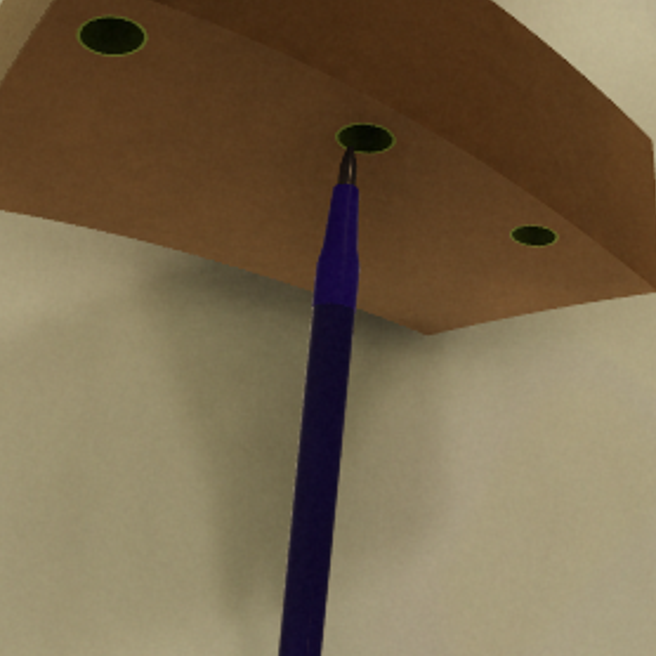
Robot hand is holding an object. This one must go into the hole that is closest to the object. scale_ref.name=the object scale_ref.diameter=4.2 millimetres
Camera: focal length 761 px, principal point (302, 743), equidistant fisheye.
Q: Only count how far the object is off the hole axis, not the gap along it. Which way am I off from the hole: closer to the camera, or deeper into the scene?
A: Closer to the camera.
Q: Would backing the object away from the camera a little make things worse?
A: No
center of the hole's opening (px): (365, 138)
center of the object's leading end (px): (350, 147)
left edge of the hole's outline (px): (338, 137)
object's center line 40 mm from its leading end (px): (313, 516)
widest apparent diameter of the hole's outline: 55 px
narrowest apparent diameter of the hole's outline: 28 px
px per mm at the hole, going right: 9.6
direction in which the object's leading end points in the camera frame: [0.10, -0.97, -0.20]
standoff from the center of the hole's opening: 3 mm
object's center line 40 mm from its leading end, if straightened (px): (323, 517)
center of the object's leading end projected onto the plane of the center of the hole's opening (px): (351, 127)
